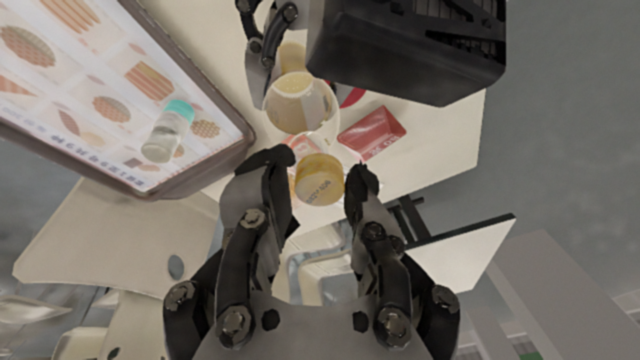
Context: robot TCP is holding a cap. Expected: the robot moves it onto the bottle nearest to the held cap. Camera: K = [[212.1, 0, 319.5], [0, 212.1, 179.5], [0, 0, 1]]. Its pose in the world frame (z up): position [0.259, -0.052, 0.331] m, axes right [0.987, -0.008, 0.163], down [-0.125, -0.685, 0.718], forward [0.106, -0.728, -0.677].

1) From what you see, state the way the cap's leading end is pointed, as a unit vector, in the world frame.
[0.17, -0.03, -0.99]

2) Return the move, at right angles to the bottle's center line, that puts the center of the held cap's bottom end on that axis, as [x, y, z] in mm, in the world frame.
[-3.5, 0.7, 0.0]

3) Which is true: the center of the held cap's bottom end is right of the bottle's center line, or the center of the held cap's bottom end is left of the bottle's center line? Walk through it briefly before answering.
Leading end at (319, 171), bottle at (312, 166)
Gap along the axis ≈ 4.5 mm
Pushed straight on, it lands at (318, 166)
Its miss has a component of 5.4 px right
Scale that way ≈ 1.59 px/mm
Offset = 5.4 / 1.59 = 3.4 mm
Answer: Right

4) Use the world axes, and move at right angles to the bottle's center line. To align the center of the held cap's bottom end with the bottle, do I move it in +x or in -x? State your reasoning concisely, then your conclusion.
Move right ≈ -3.4 mm, along [0.99, 0.14, 0.00]
Move away from the camera ≈ -1.2 mm, along [0.14, -0.99, 0.00]
x: -3.4 × 0.99 + -1.2 × 0.14 = -3.5 mm
Answer: -x

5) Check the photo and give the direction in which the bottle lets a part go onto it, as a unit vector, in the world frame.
[0.00, 0.00, -1.00]

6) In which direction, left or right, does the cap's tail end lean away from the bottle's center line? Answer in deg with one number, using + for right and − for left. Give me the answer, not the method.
-9

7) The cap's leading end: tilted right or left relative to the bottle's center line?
Right

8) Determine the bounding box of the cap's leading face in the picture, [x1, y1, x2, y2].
[296, 152, 343, 187]

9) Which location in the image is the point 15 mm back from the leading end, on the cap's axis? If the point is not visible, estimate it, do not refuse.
(319, 189)

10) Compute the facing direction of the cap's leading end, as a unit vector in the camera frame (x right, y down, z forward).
[0.00, -0.71, 0.71]

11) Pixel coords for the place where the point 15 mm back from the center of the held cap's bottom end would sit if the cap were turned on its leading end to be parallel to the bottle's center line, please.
(323, 189)
